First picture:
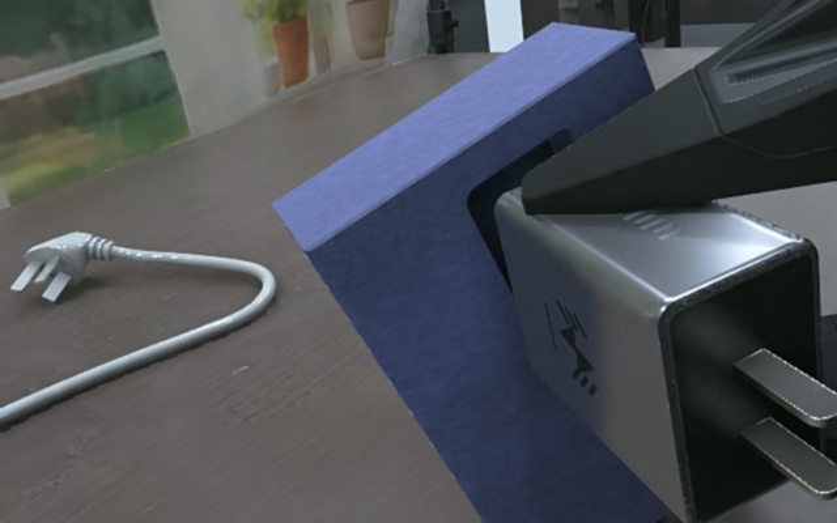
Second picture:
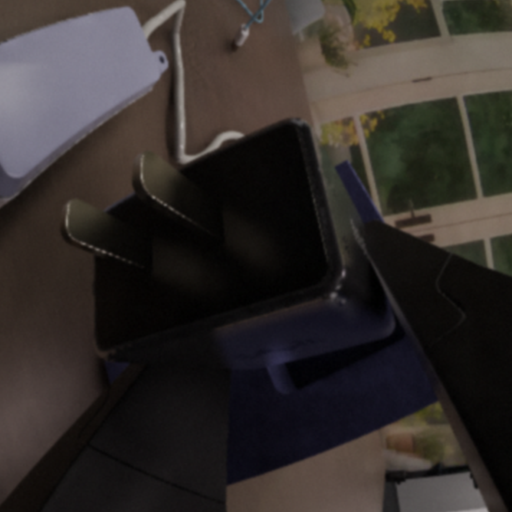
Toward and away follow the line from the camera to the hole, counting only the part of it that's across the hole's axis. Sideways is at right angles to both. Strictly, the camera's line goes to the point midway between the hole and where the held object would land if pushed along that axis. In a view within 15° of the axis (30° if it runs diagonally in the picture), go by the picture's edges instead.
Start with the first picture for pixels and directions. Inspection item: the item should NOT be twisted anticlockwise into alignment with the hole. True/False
False

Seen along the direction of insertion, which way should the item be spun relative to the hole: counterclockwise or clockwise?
It should be spun counterclockwise.

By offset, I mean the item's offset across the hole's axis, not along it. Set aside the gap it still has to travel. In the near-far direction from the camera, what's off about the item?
It's too near the camera.

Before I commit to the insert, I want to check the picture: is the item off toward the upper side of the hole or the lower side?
It's off toward the lower side in the picture.

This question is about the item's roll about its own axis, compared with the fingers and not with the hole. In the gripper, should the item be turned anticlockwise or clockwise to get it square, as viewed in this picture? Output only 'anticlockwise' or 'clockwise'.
anticlockwise

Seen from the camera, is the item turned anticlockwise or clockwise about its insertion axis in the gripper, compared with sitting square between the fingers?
Clockwise

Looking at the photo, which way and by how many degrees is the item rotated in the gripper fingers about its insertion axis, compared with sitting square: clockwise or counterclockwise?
clockwise, 5.0°
